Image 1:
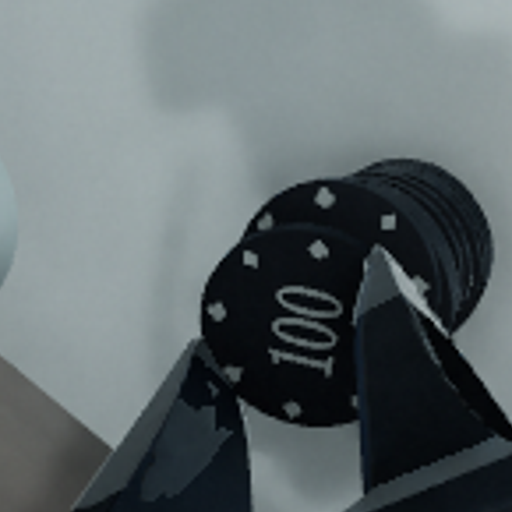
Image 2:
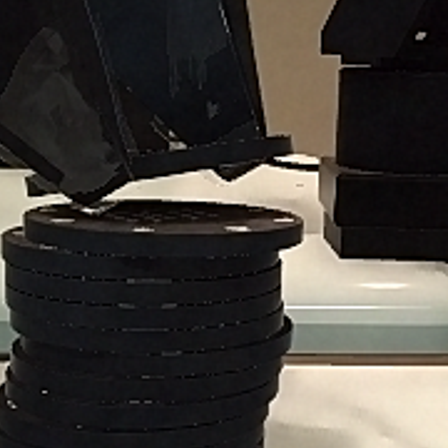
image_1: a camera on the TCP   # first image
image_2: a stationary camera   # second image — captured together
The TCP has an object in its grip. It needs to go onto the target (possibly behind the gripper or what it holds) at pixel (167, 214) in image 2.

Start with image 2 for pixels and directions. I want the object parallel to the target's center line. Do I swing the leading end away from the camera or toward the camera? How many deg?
Away, 5 deg

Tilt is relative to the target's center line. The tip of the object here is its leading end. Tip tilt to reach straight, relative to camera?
5° away from the camera.

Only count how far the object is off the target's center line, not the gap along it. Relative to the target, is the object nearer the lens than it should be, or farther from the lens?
Farther

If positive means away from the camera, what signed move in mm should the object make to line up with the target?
-6.5 mm

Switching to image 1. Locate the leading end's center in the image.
[308, 324]

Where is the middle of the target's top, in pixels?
[332, 285]

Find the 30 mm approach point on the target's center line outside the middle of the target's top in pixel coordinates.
[268, 340]

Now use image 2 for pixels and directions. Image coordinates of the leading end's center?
[164, 176]

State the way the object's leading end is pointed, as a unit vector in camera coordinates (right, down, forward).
[0.16, 0.98, 0.10]

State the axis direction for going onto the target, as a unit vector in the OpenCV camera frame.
[-0.05, 0.99, 0.15]

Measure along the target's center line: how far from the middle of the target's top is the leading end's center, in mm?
4.9 mm

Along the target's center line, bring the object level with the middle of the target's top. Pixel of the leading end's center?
[163, 209]

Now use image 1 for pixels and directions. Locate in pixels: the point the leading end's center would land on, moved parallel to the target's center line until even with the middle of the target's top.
[318, 315]

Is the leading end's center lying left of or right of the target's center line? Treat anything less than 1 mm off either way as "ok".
Left
